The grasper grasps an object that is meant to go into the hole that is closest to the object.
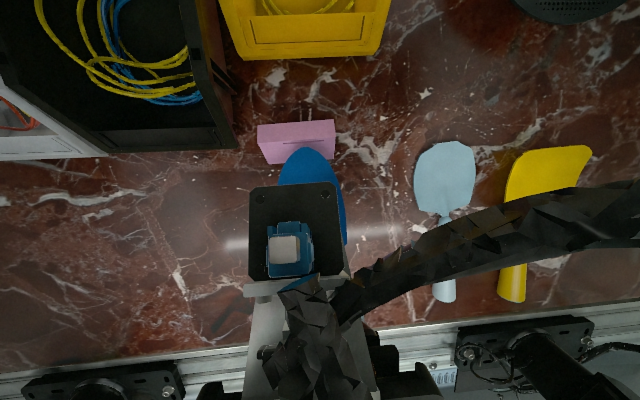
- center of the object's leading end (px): (304, 147)
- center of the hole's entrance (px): (303, 142)
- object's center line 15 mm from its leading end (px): (306, 164)
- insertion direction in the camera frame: [-0.09, -0.95, 0.31]
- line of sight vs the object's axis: 75°
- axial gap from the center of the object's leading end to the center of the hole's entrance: 4.8 mm
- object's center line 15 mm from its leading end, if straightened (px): (305, 162)
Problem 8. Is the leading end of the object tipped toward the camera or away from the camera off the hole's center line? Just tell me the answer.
toward
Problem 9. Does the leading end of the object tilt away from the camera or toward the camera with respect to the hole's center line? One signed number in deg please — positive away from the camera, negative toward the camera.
-19
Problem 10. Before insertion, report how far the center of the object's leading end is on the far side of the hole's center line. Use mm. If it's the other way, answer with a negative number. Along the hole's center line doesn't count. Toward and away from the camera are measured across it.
0.2
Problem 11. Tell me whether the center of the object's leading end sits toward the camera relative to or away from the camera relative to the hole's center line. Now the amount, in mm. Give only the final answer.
0.2 mm away
